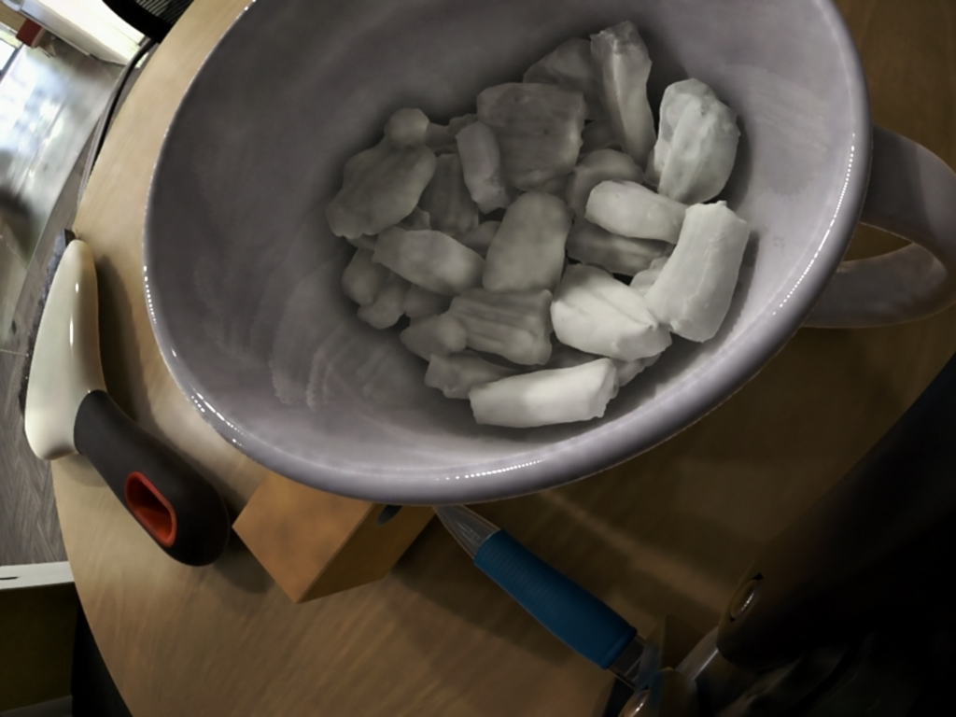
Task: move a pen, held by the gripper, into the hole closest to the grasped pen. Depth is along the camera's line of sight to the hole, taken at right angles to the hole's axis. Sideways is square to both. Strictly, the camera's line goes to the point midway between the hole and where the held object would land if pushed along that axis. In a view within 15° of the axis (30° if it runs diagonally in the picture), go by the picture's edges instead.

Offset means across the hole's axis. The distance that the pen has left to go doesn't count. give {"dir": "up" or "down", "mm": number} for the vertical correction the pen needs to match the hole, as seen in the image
{"dir": "down", "mm": 9}
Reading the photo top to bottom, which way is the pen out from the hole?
Toward the top
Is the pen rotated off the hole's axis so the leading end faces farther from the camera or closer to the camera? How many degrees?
farther, 13°
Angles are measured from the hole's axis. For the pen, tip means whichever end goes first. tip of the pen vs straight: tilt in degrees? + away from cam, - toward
+13°
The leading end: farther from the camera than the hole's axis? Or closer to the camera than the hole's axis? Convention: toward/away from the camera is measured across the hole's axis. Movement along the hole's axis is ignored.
farther
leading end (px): (437, 501)
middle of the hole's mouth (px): (392, 509)
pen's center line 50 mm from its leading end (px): (606, 642)
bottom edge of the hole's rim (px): (378, 524)
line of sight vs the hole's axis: 72°
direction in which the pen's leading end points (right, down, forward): [-0.70, -0.45, 0.55]
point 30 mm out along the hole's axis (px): (493, 596)
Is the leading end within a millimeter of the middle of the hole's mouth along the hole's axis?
no
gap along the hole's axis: 0.005 m
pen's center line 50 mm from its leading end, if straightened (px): (606, 634)
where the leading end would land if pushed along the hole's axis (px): (420, 486)
